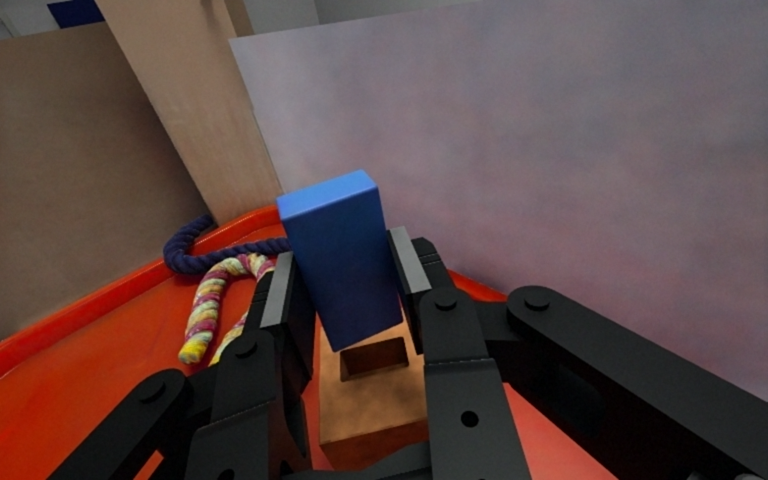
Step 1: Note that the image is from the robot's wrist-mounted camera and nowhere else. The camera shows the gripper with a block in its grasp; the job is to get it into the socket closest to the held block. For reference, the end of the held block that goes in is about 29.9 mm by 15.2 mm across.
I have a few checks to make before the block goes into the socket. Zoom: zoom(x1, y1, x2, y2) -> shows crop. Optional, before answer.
zoom(180, 100, 560, 480)
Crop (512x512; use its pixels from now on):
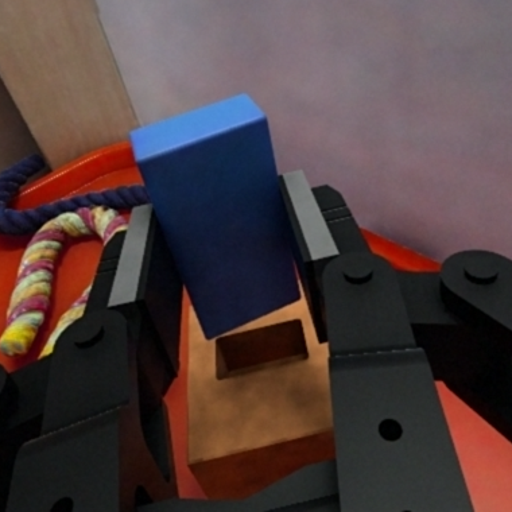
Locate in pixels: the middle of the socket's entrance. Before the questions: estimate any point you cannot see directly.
x=260, y=348
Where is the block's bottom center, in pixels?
x=248, y=303
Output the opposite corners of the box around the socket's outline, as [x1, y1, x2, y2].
[214, 317, 310, 381]
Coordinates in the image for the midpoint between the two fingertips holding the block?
x=229, y=232
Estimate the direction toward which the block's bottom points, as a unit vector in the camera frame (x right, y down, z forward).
[0.17, 0.80, 0.57]
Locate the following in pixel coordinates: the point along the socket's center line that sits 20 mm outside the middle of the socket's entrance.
x=248, y=310
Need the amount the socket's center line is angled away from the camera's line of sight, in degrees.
37.1°
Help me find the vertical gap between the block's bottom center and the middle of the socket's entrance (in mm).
29.2 mm
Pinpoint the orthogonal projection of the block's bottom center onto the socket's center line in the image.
x=241, y=290
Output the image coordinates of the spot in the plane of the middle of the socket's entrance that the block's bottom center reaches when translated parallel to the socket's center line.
x=266, y=360
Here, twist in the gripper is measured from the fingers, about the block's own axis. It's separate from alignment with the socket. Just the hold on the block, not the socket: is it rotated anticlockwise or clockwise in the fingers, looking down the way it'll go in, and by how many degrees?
Anticlockwise, 13.4°
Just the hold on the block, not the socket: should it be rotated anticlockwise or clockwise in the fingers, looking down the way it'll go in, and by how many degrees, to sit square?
Clockwise, 13.4°
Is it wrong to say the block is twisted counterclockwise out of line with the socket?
No
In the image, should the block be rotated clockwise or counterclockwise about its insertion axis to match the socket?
clockwise
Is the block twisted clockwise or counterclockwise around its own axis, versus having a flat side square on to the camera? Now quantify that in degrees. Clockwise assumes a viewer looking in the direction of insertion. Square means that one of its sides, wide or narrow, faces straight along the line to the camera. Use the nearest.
counterclockwise, 6.2°
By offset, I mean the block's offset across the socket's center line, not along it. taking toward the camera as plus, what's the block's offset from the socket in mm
+5.6 mm
